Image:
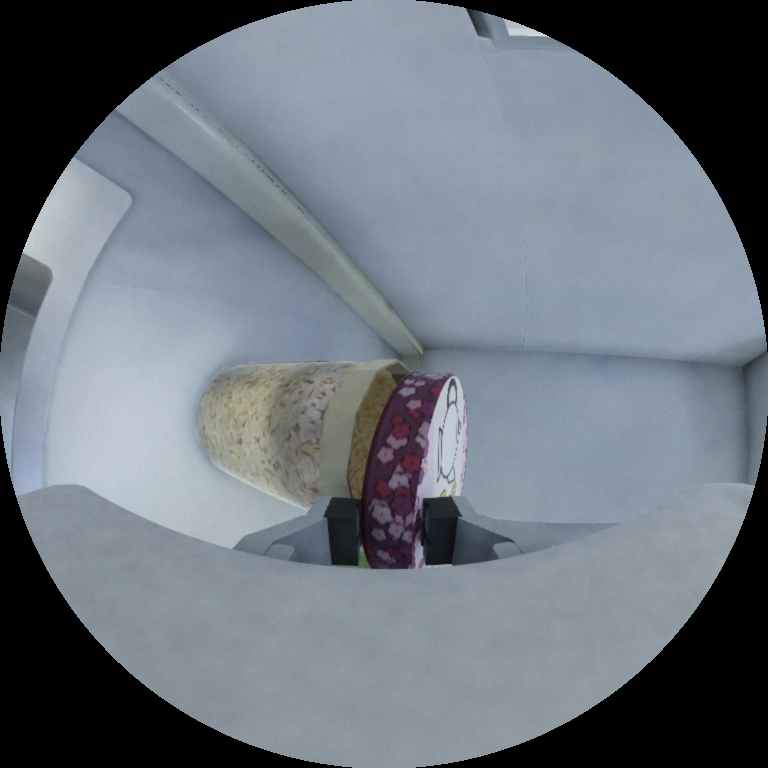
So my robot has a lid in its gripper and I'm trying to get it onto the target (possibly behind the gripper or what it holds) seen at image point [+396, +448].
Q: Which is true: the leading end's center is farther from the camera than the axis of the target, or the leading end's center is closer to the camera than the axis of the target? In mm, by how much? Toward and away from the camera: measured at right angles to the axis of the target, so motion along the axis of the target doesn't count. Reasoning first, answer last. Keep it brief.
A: Leading end at (413, 476), target at (396, 448)
Gap along the axis ≈ 14.1 mm
Pushed straight on, it lands at (387, 471)
Its miss has a component of 4.4 px closer to the camera
Scale that way ≈ 0.73 px/mm
Offset = 4.4 / 0.73 = 6.0 mm
Answer: 6.0 mm closer
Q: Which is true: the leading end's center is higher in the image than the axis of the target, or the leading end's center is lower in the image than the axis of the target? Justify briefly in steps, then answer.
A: Leading end at (413, 476), target at (396, 448)
Gap along the axis ≈ 14.1 mm
Pushed straight on, it lands at (387, 471)
Its miss has a component of 24.3 px down in the image
Scale that way ≈ 1.88 px/mm
Offset = 24.3 / 1.88 = 12.9 mm
Answer: lower
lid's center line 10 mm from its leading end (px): (432, 479)
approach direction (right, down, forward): [-0.90, -0.03, 0.44]
